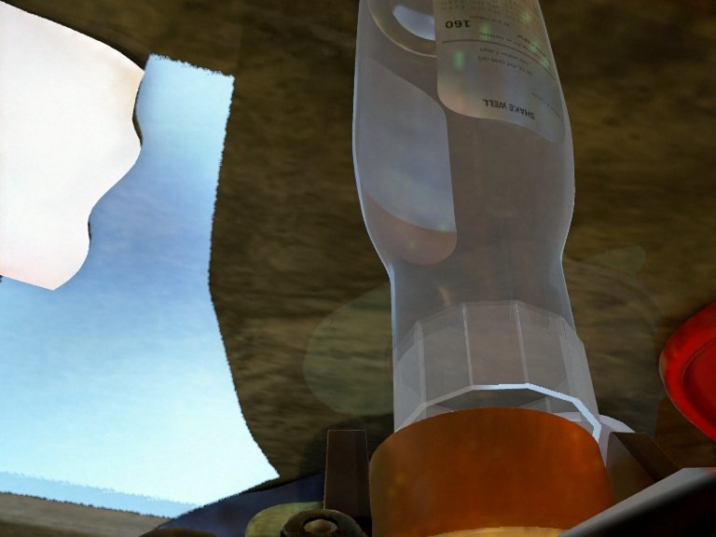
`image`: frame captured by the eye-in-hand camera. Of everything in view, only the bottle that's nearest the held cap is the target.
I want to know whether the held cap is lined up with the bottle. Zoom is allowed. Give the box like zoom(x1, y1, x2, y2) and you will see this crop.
zoom(200, 117, 620, 537)
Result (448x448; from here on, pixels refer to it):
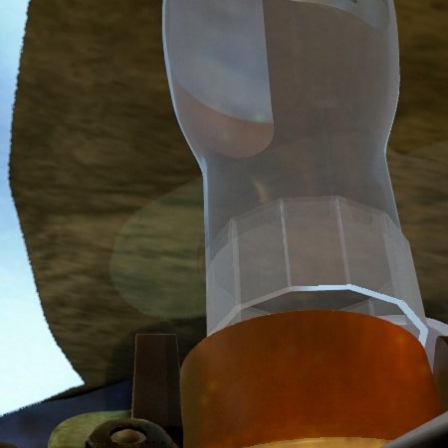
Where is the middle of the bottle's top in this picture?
(316, 348)
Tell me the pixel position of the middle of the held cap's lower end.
(302, 371)
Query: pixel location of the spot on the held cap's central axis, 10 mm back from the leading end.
(308, 422)
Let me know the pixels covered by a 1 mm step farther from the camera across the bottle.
2.9
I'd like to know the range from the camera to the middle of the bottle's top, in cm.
17.2 cm
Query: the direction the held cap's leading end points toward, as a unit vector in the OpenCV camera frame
[-0.01, -0.77, 0.64]
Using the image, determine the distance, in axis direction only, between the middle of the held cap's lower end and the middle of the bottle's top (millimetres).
4
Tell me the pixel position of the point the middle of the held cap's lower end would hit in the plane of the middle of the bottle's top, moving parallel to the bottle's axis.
(300, 354)
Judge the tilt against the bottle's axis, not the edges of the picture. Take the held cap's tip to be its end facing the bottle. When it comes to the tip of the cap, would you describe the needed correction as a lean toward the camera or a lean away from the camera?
Away
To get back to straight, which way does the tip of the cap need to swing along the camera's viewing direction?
Away from the camera
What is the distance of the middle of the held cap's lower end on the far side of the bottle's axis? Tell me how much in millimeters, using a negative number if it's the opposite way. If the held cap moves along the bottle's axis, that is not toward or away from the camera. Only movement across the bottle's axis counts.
2
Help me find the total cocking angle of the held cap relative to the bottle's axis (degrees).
4
